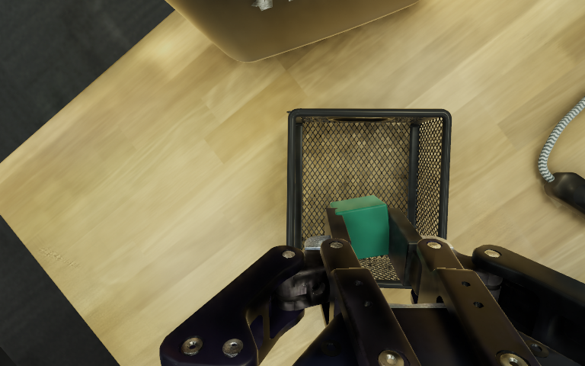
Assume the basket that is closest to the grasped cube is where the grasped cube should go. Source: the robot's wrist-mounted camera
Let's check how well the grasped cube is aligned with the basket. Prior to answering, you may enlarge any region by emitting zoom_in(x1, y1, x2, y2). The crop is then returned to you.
zoom_in(140, 6, 500, 366)
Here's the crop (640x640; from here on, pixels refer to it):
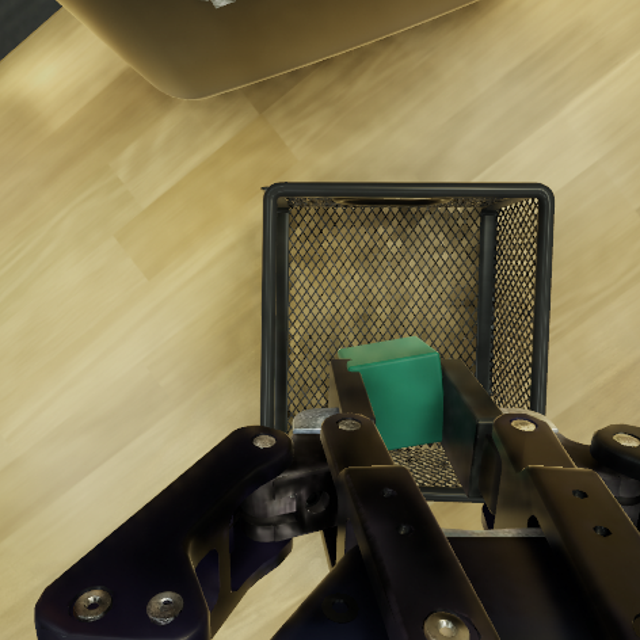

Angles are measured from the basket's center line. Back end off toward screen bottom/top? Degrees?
Toward screen bottom, 5°

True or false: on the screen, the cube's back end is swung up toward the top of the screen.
False

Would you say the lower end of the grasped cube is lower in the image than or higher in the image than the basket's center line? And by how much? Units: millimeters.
9 mm lower

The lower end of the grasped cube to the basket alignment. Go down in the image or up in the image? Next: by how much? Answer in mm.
9 mm up

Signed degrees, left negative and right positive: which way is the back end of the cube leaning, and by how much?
+3°

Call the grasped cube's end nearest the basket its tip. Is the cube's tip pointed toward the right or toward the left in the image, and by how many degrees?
Toward the left, 3°

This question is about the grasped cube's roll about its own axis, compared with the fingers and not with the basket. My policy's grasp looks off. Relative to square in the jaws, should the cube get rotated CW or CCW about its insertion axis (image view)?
CW

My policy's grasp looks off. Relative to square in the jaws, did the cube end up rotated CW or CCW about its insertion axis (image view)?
CCW
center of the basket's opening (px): (402, 344)
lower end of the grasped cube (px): (382, 380)
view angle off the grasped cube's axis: 19°

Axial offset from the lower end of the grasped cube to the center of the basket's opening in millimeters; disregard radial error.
Can't tell exactly when looking along the axis: about 5 to 28 mm. A look from the side would settle it.
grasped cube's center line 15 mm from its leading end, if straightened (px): (388, 390)
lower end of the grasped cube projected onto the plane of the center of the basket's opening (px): (374, 369)
